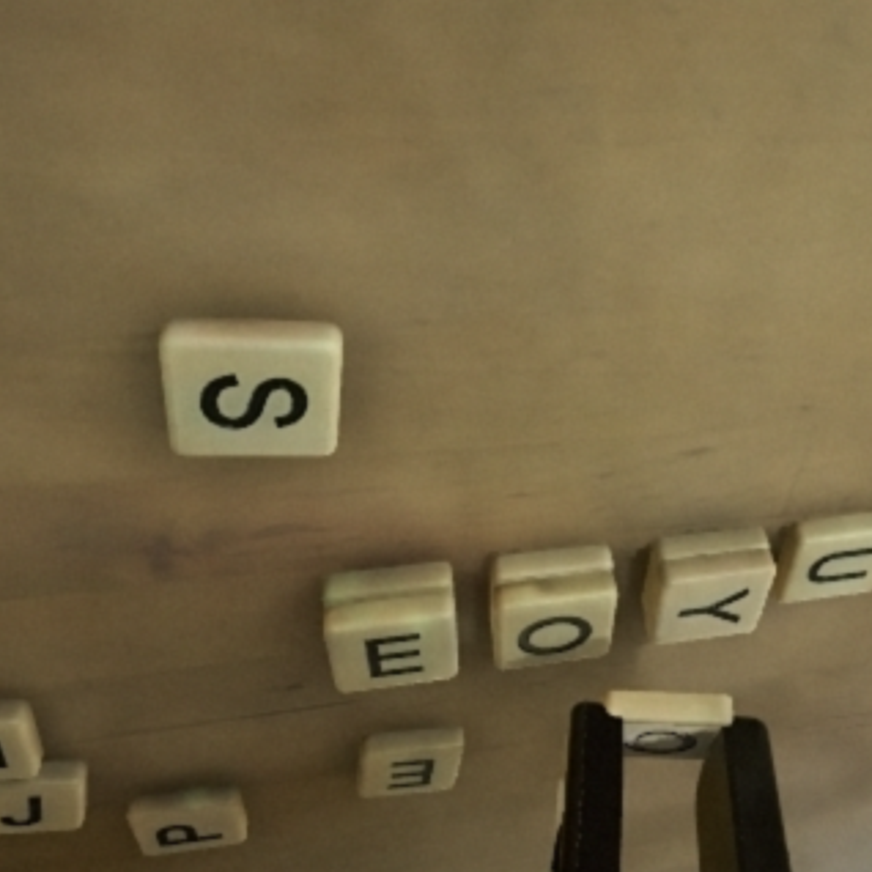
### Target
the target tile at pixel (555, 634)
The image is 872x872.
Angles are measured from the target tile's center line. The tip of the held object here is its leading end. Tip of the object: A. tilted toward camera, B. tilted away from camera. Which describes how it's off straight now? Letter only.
A
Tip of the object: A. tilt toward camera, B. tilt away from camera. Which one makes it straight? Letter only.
B
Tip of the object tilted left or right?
Right
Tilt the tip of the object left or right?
Left
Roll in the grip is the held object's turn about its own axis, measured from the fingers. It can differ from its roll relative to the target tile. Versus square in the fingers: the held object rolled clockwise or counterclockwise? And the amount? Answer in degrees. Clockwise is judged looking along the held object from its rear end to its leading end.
counterclockwise, 3 deg
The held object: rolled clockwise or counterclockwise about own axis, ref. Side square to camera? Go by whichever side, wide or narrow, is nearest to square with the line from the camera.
clockwise
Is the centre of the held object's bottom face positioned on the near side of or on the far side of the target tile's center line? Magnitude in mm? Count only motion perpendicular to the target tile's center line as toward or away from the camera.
far side, 6 mm
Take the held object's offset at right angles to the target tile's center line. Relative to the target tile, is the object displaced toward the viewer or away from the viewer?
Away from the viewer
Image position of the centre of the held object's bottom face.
[661, 712]
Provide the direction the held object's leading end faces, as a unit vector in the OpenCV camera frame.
[0.02, -0.79, 0.61]
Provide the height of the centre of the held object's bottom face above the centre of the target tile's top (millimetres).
13 mm
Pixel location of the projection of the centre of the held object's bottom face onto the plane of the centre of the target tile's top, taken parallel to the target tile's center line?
[641, 634]
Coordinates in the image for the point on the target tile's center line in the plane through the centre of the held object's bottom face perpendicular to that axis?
[570, 715]
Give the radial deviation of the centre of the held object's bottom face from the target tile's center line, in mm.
15 mm
